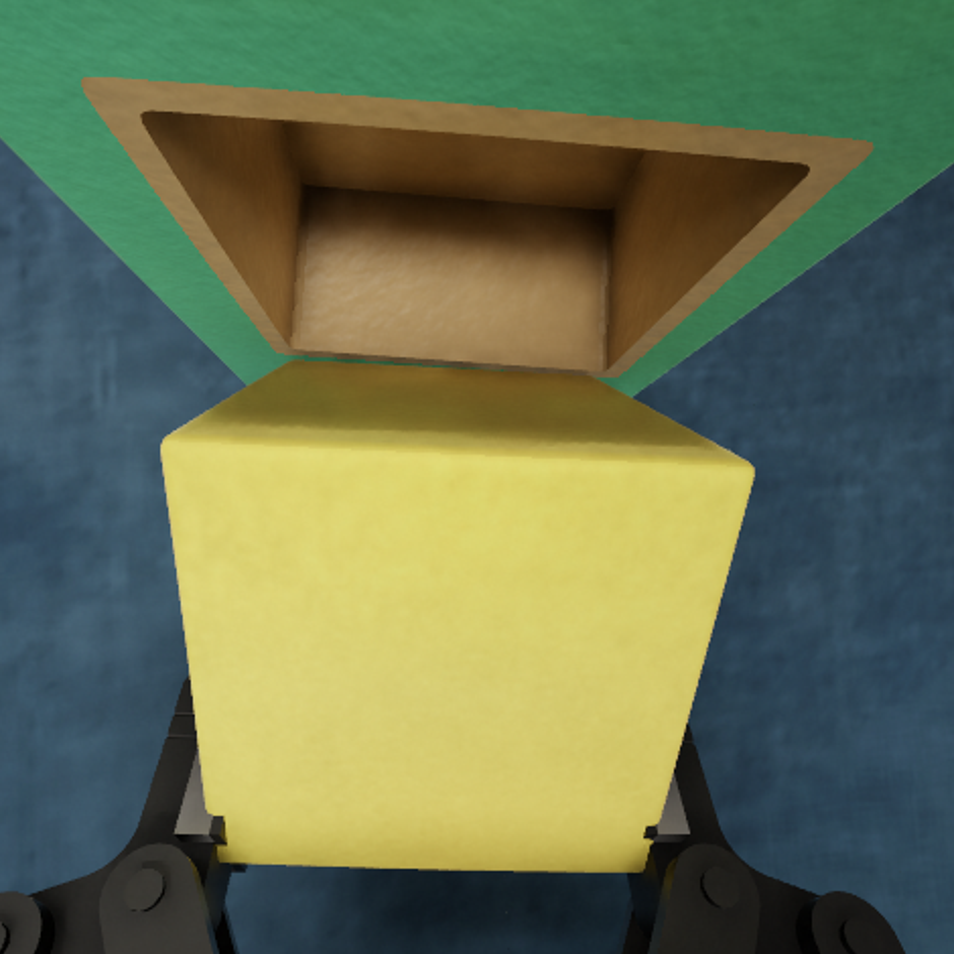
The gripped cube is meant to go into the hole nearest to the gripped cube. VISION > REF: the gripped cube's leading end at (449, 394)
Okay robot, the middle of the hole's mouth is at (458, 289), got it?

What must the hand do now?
Tilt the gripped cube's back end 25° toward the viewer, pivoting on its leading end. Shift the gripped cube 5 mm toward the viewer. Then push it straight in.
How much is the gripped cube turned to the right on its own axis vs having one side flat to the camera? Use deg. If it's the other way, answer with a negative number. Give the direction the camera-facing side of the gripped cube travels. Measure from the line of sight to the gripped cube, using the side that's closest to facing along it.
4
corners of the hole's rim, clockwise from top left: (130, 105), (821, 164), (605, 371), (285, 349)
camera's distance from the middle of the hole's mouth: 10.5 cm
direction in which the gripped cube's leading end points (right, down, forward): [0.06, -0.93, -0.36]
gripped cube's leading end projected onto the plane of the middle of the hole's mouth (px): (455, 301)
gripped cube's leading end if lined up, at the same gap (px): (452, 386)
